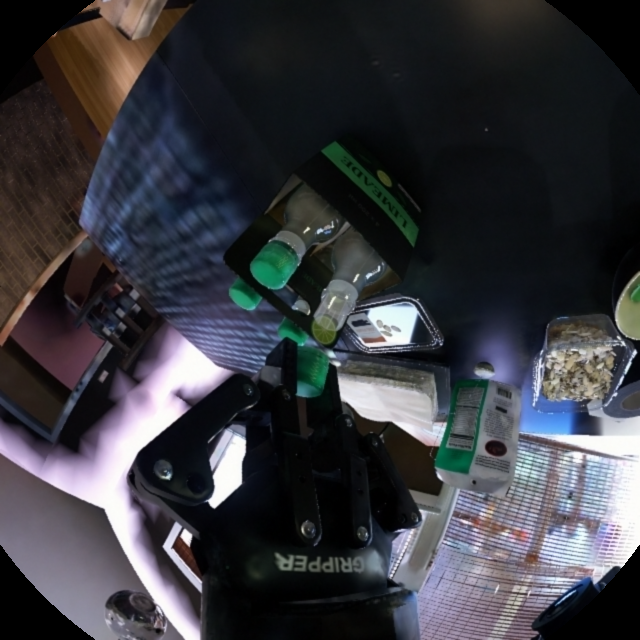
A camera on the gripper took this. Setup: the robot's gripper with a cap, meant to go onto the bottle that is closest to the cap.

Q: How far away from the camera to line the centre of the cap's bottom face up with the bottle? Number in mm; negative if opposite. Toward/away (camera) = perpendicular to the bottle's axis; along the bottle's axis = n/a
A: 9.9

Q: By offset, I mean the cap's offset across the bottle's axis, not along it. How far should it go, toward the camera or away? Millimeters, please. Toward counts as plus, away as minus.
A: -9.9 mm

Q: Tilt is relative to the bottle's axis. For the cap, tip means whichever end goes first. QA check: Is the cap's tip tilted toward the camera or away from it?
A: The tip is tilted 6.6° away from the camera.

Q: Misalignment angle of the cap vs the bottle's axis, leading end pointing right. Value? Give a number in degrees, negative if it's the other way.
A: -11.1

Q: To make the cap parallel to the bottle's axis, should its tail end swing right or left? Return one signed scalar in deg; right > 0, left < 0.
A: -11.1

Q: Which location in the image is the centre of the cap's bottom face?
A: [308, 357]

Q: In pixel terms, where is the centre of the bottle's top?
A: [327, 321]

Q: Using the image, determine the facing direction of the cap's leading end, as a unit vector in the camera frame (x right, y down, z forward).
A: [0.20, -0.78, 0.59]

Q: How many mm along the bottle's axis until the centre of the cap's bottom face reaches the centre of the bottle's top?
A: 33.4 mm

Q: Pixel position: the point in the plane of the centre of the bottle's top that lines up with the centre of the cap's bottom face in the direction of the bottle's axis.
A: [330, 314]
